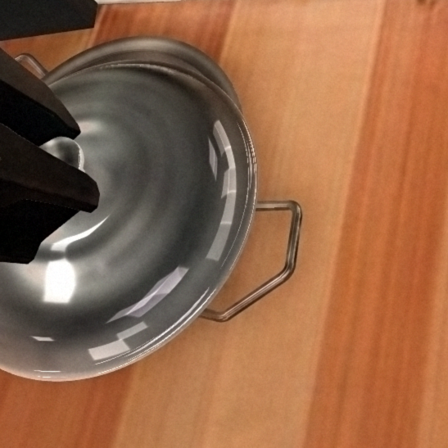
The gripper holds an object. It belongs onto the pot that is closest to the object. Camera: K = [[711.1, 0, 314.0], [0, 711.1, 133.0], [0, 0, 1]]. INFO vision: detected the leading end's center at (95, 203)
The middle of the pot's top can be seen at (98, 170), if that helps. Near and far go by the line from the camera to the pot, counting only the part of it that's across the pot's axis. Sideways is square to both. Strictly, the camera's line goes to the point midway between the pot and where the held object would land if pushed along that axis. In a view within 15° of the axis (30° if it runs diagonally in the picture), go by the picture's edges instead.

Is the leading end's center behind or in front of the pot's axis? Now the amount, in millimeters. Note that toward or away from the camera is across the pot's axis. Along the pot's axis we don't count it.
In front, 17 mm
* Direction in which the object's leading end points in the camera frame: [0.23, 0.48, 0.84]
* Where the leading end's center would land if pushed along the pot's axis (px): (121, 218)

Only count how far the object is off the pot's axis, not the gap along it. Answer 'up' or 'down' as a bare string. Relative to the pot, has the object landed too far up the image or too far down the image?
down

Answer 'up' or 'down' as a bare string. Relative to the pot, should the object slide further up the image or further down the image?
up
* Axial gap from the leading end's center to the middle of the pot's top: 13 mm

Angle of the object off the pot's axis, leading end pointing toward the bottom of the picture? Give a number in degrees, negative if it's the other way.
6

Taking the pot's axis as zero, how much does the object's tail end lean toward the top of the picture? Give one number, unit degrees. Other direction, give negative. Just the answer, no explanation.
6

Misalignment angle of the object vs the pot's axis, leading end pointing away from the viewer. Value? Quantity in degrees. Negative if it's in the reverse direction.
3
